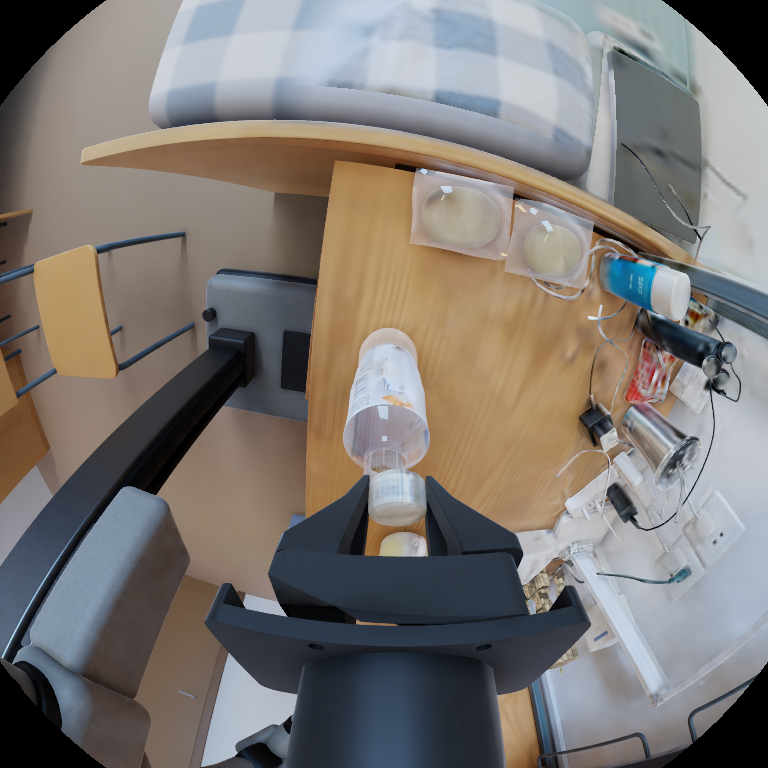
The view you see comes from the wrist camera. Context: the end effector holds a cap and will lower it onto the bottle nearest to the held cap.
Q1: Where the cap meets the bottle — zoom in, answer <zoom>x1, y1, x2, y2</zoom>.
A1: <zoom>330, 420, 470, 560</zoom>
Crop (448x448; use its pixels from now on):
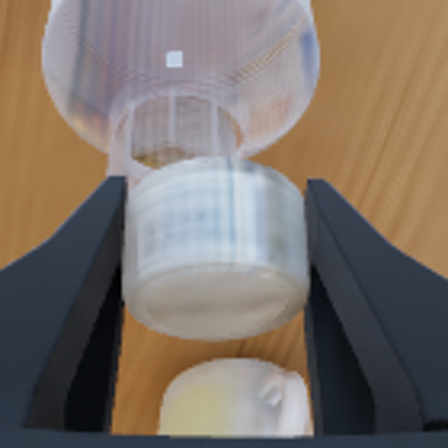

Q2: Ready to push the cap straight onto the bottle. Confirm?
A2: Not yet. Tilt the cap's tail end 12° closer to the camera, pivoting on its leading end. Move the cap 7.3 mm left and 12.8 mm farther from the camera. Then slide it straight on.
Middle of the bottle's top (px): (171,189)
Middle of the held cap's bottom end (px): (213,202)
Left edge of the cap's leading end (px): (130,202)
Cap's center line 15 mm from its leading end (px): (215,281)
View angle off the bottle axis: 44°
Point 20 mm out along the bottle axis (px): (169,270)
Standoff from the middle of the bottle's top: 16.3 mm
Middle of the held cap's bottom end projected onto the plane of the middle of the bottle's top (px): (212,137)
